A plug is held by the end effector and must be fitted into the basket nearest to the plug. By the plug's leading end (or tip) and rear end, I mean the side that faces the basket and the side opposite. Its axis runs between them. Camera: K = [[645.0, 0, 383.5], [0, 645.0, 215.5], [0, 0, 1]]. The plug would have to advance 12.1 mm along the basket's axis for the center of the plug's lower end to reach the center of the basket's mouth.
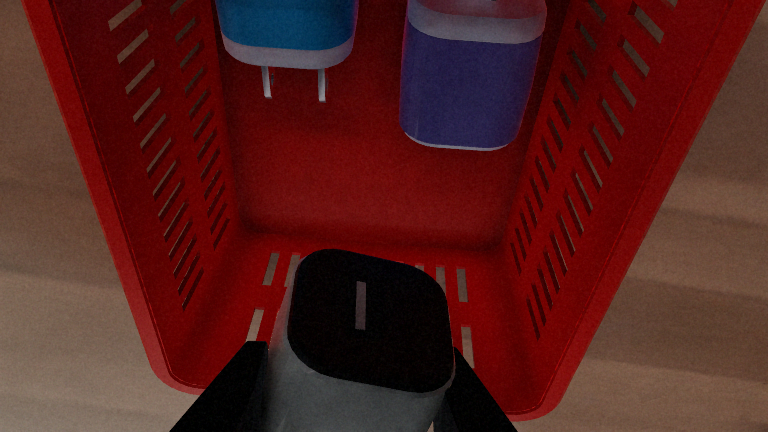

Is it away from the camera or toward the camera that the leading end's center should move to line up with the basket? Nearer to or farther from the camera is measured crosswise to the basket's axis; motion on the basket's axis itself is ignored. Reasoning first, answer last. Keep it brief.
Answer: Leading end at [352, 310], basket at [365, 234]
Gap along the axis ≈ 12.1 mm
Pushed straight in, it lands at [357, 264]
Its miss has a component of 30.2 px away from the camera
Scale that way ≈ 3.23 px/mm
Offset = 30.2 / 3.23 = 9.3 mm
So: toward
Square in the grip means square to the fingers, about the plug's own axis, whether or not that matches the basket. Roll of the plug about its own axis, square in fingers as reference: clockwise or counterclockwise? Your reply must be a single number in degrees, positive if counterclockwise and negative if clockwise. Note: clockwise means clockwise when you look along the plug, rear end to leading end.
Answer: -14
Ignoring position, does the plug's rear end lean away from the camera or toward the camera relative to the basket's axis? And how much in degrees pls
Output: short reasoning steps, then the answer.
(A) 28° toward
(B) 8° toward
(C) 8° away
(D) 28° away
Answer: Leading end at [352, 310]
20 mm back along its center line: [348, 393]
If it were straight, that would be at [341, 401]
The difference has a component of 8.0 px toward the camera
At about 2.88 px/mm, that's 8.0 / 2.88 = 2.8 mm
Its rear end leans asin(2.8 / 20) = 8° that way, so its leading end points away from the camera
So: B
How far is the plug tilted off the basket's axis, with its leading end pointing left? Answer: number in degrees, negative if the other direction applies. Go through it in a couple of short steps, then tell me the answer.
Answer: Leading end at [352, 310]
20 mm back along its center line: [348, 393]
If it were straight, that would be at [341, 401]
The difference has a component of 5.9 px right
At about 5.7 px/mm, that's 5.9 / 5.7 = 1.0 mm
Its rear end leans asin(1.0 / 20) = 3° that way, so its leading end points left
So: 3
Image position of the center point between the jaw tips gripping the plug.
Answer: [351, 364]
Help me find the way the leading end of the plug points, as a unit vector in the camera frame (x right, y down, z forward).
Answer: [-0.01, -0.60, 0.80]
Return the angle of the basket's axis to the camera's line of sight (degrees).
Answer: 47°
